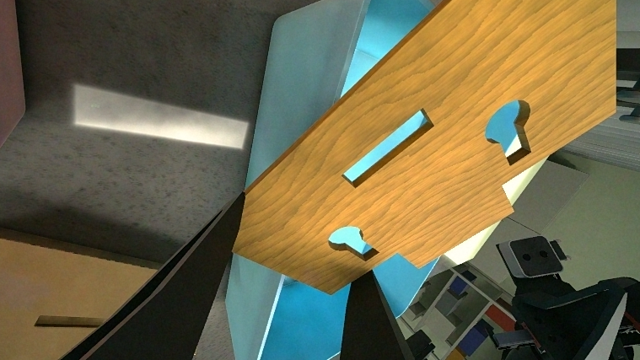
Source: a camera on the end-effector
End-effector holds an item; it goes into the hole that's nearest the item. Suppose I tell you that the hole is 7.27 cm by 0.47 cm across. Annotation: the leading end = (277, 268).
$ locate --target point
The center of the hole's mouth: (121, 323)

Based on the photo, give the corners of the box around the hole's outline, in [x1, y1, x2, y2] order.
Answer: [33, 315, 179, 329]

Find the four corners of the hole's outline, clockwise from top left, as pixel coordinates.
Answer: (39, 315), (179, 321), (178, 329), (33, 326)

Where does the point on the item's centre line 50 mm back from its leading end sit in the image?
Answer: (368, 199)

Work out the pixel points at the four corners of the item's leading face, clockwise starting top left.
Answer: (203, 230), (328, 288), (330, 295), (200, 239)

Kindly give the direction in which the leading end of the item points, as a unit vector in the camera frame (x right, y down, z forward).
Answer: [-0.73, 0.63, 0.29]

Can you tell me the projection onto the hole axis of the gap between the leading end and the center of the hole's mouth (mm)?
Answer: 114.2 mm

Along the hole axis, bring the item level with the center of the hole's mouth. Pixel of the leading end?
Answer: (126, 321)

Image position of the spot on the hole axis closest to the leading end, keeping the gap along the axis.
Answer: (273, 270)

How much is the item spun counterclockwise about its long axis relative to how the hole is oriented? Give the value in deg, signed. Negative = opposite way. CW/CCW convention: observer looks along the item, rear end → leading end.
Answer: -11.7

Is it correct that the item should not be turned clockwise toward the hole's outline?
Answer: Yes

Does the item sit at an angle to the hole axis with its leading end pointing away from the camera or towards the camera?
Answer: away

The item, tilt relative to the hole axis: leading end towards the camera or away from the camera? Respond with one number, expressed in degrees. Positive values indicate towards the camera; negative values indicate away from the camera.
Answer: -2.7

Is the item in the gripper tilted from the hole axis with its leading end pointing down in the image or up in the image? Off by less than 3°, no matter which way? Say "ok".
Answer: down

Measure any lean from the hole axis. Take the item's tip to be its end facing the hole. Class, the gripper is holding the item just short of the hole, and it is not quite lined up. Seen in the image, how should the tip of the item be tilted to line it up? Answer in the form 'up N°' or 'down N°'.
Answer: up 14.3°

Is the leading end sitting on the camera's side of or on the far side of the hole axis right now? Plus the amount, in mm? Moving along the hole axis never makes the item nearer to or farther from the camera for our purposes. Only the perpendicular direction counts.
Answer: far side, 2.7 mm

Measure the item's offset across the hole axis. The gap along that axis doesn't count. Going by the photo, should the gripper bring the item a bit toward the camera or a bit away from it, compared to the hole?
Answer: A bit toward the camera, 2.7 mm.
